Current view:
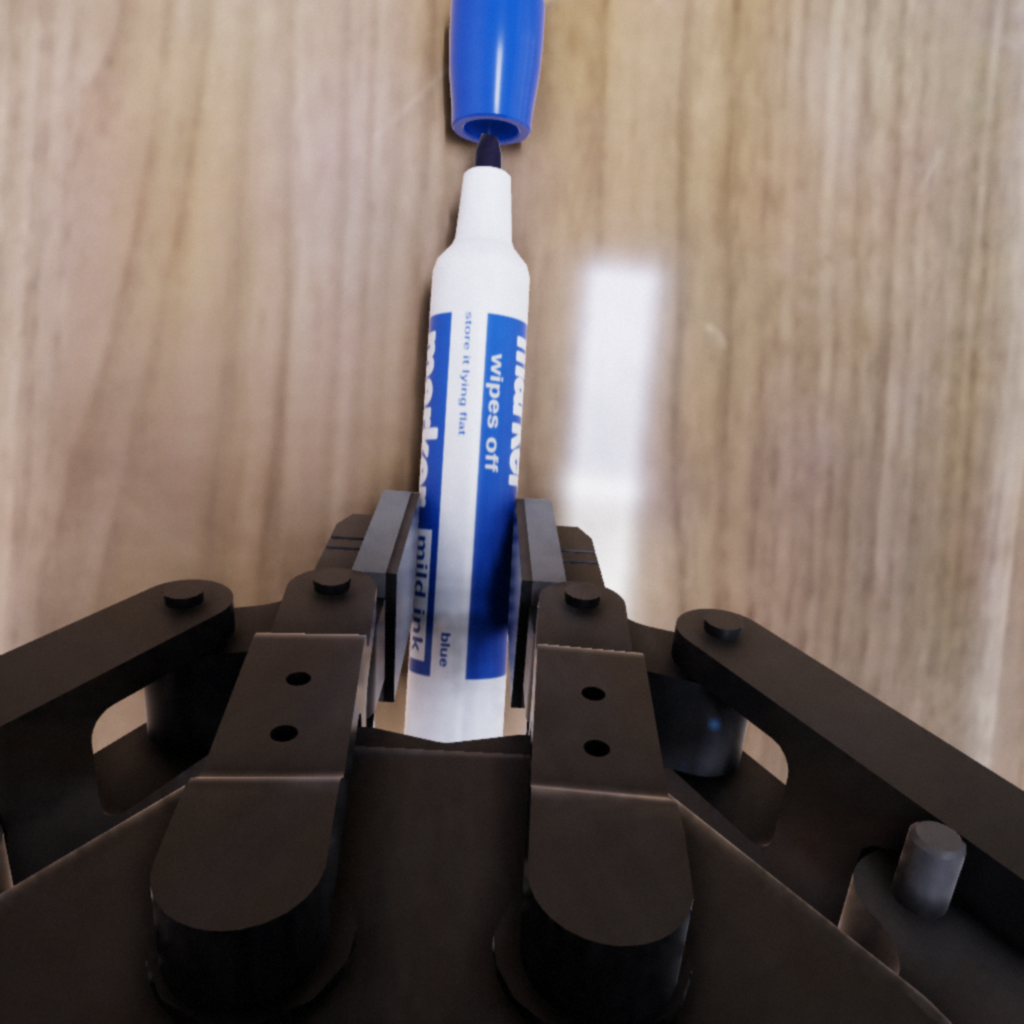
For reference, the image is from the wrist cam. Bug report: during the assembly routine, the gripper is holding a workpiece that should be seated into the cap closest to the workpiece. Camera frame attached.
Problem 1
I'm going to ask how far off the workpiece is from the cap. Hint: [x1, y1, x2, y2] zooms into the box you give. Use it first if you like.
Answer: [360, 80, 640, 360]
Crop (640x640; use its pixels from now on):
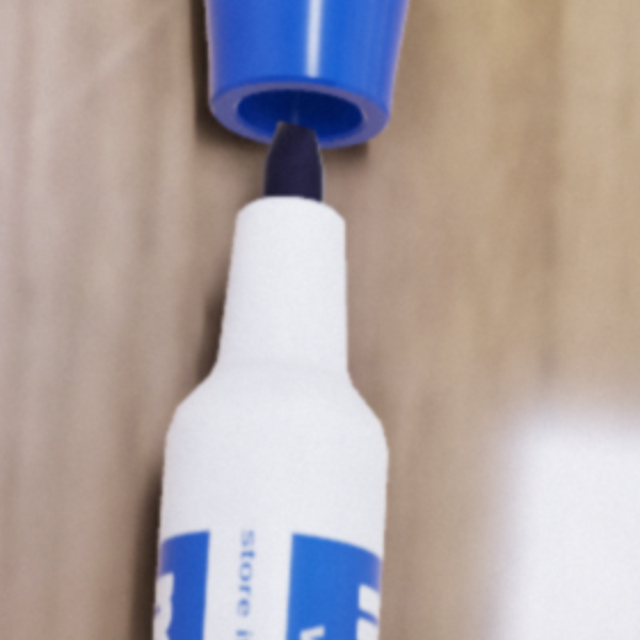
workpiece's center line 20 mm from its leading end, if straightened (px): (276, 363)
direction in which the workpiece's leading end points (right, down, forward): [0.06, -1.00, 0.01]
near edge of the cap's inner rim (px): (301, 91)

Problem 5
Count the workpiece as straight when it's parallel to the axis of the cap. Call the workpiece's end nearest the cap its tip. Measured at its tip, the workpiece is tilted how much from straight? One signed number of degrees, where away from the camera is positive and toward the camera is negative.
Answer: +4°

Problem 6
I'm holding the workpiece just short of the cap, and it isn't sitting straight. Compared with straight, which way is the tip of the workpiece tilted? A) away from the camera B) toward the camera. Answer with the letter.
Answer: A
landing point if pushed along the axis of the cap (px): (292, 88)
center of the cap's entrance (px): (299, 116)

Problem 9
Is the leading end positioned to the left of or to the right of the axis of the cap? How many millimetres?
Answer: left, 1 mm

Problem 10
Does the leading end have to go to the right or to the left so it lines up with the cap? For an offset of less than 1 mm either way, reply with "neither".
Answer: neither
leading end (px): (290, 114)

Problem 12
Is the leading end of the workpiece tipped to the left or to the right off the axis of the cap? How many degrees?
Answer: 0 degrees

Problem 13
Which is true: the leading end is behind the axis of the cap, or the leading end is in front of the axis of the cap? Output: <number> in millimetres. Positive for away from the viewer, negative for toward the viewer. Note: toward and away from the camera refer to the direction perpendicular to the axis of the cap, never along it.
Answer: -6
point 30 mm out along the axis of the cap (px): (279, 475)
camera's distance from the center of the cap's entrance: 18.1 cm
